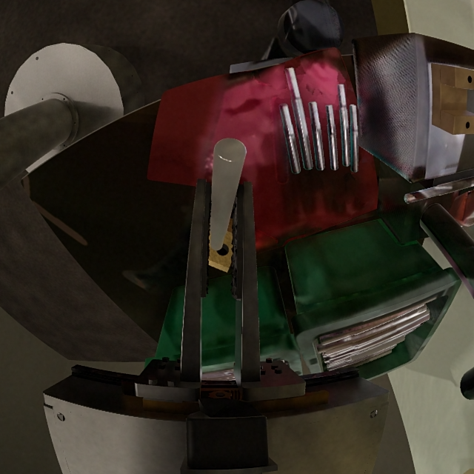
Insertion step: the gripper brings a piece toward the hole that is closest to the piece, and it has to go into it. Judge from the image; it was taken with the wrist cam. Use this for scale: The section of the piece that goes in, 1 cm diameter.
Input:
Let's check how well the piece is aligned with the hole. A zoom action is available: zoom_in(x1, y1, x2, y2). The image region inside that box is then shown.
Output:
zoom_in(160, 200, 260, 300)
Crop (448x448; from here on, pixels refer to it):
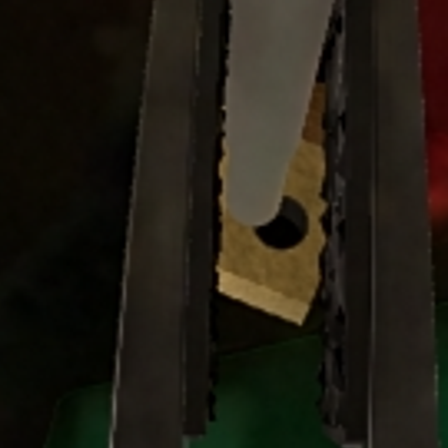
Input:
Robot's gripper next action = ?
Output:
Move the piece 0.64 cm right and 0.20 cm up in the image. Then guide it straight in.
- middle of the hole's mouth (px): [280, 222]
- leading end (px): [252, 201]
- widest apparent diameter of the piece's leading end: 55 px
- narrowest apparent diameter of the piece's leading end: 51 px
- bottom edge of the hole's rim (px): [280, 248]
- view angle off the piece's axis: 16 deg
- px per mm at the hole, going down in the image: 4.8
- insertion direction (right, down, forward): [-0.12, 0.31, 0.95]
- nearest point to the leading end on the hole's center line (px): [288, 192]
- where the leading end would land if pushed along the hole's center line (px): [249, 231]
